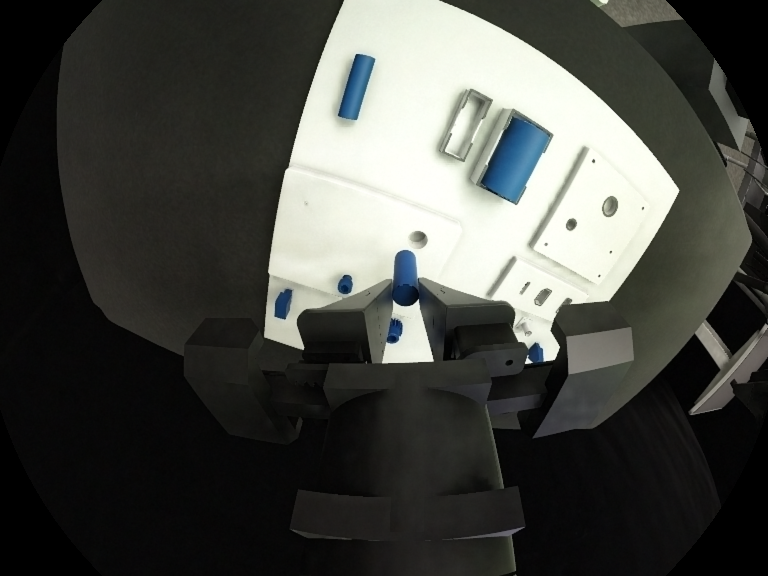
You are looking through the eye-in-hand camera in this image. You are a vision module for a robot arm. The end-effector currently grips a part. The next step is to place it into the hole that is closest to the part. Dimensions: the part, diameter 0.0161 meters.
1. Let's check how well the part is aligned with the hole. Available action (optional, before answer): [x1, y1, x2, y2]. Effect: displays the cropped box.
[340, 200, 450, 310]
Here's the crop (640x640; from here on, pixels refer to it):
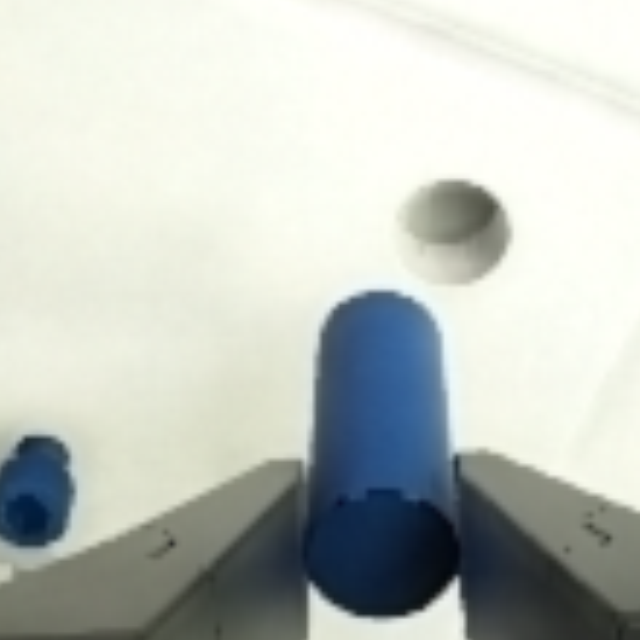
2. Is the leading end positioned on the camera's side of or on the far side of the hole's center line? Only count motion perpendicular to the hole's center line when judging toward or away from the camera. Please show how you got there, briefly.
Leading end at (380, 345), hole at (450, 234)
Gap along the axis ≈ 26.4 mm
Pushed straight in, it lands at (376, 253)
Its miss has a component of 13.0 px away from the camera
Scale that way ≈ 6.3 px/mm
Offset = 13.0 / 6.3 = 2.1 mm
Answer: far side
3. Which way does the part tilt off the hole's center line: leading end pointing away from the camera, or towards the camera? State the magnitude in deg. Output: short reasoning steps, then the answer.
Leading end at (380, 345)
30 mm back along its center line: (381, 463)
If it were straight, that would be at (385, 478)
The difference has a component of 14.3 px towards the camera
At about 7.37 px/mm, that's 14.3 / 7.37 = 1.9 mm
Its rear end leans asin(1.9 / 30) = 4° that way, so its leading end points away from the camera
Answer: away, 4°
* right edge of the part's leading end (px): (442, 340)
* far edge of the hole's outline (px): (454, 287)
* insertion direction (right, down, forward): [0.05, -0.58, 0.81]
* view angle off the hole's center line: 26°
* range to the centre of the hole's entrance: 23.0 cm
